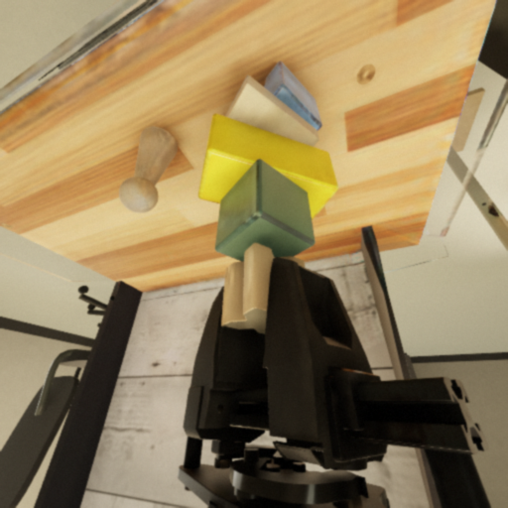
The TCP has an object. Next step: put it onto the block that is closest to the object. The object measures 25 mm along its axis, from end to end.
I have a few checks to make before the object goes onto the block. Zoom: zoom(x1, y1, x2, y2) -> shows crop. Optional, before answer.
zoom(180, 180, 390, 390)
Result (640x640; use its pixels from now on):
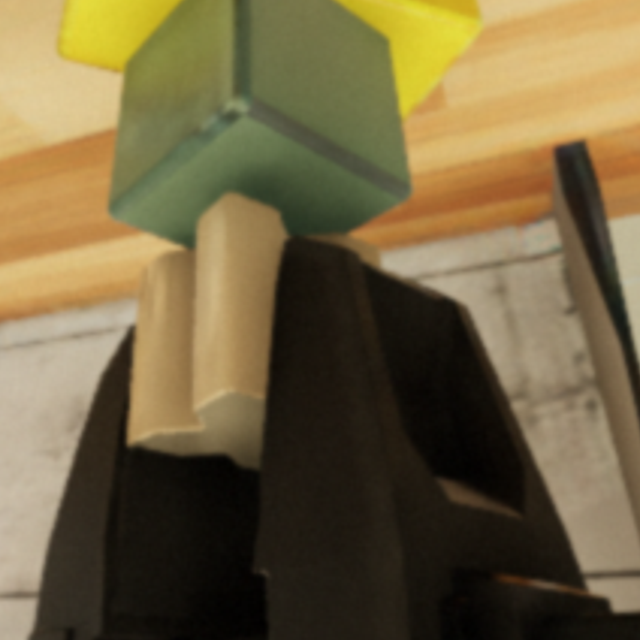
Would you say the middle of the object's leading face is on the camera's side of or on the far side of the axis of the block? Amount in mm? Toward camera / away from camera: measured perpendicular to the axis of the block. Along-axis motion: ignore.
8.9 mm to the far side
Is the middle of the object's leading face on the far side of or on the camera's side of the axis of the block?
far side
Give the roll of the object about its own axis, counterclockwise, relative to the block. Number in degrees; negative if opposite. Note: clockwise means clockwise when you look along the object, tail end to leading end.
5
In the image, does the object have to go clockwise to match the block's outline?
Yes.
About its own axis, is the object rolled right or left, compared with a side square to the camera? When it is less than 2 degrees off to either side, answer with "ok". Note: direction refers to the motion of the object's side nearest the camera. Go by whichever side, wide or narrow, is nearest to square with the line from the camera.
right
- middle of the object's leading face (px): (255, 260)
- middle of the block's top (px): (256, 209)
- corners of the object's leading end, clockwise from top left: (135, 273), (228, 188), (383, 246), (275, 313)
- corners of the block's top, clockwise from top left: (102, 220), (241, 100), (419, 198), (266, 284)
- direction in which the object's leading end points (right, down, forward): [0.00, -0.84, 0.54]
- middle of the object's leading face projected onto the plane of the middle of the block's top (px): (255, 245)
